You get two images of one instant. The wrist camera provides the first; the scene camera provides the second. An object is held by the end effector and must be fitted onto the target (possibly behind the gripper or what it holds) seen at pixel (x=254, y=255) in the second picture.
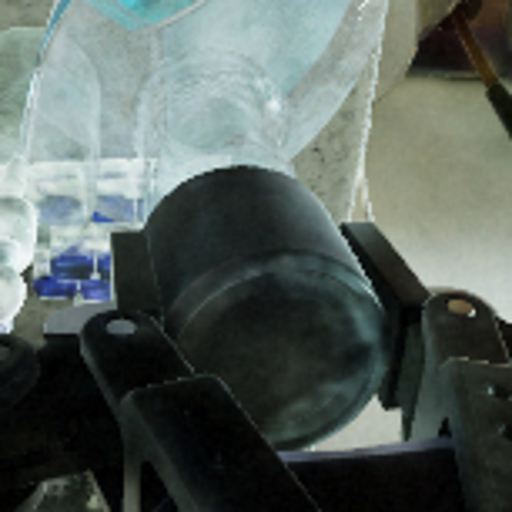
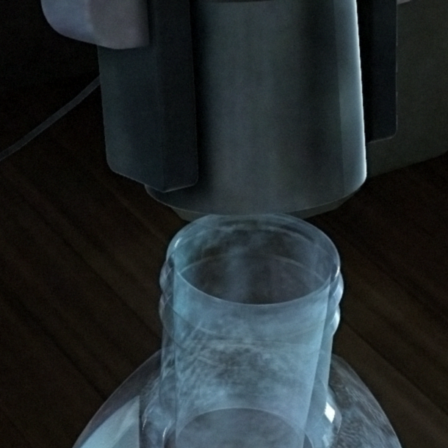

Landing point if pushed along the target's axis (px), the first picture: (230,213)
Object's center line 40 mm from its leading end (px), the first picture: (276,358)
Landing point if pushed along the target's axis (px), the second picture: (250,246)
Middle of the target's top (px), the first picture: (224,224)
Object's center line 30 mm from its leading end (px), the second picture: (248,28)
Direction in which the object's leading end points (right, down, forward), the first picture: [0.02, -0.37, 0.93]

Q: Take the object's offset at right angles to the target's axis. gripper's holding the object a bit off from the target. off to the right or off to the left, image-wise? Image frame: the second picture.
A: to the left

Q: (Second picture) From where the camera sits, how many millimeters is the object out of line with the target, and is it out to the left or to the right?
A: 0.8 mm, to the left
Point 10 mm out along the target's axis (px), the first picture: (228,252)
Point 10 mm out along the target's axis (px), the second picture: (257,213)

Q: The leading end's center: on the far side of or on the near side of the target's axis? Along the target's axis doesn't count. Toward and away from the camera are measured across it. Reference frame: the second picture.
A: Far side
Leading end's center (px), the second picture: (256,181)
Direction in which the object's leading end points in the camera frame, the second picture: [0.04, 0.94, 0.34]

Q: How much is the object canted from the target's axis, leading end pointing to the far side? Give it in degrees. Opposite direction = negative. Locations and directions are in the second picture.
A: -15

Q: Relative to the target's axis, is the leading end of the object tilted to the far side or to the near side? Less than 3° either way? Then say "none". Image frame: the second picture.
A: Near side
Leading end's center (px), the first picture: (237,259)

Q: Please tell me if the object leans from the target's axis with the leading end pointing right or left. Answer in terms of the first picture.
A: Left

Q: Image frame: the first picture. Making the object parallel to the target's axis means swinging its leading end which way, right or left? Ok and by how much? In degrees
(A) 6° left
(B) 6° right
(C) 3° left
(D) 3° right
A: B
